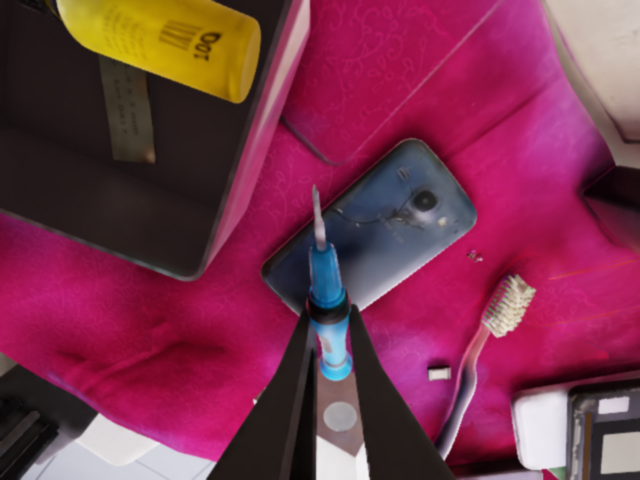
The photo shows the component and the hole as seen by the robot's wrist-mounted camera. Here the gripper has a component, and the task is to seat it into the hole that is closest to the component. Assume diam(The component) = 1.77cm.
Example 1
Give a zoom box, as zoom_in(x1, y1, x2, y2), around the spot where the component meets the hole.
zoom_in(210, 210, 480, 480)
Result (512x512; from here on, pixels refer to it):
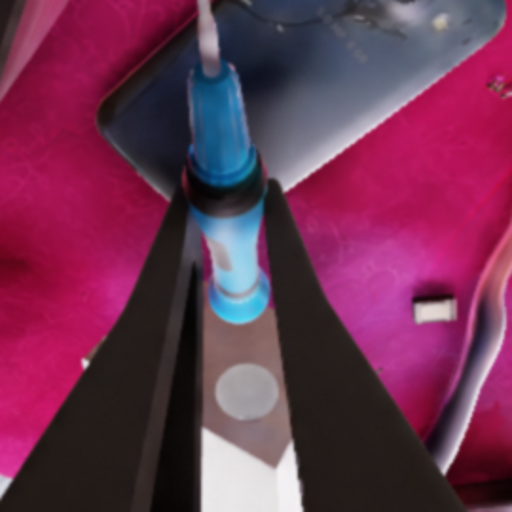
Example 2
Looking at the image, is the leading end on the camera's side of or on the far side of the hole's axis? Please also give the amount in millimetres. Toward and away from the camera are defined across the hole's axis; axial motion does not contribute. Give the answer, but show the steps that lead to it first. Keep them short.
Leading end at (238, 291), hole at (246, 390)
Gap along the axis ≈ 31.7 mm
Pushed straight in, it lands at (245, 373)
Its miss has a component of 16.9 px away from the camera
Scale that way ≈ 2.96 px/mm
Offset = 16.9 / 2.96 = 5.7 mm
So: 5.7 mm to the far side
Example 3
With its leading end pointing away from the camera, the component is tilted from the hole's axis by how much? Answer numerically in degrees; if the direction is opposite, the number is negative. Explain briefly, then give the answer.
If it were straight, the component would be seen about 47° from end-on
It's seen about 20° from end-on
Its rear end leans 47 - 20 = 27° towards the camera, so its leading end points away from the camera
So: 27
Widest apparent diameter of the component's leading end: 64 px
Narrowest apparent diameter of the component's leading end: 63 px
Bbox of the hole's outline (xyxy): [215, 363, 278, 419]
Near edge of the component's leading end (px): (241, 324)
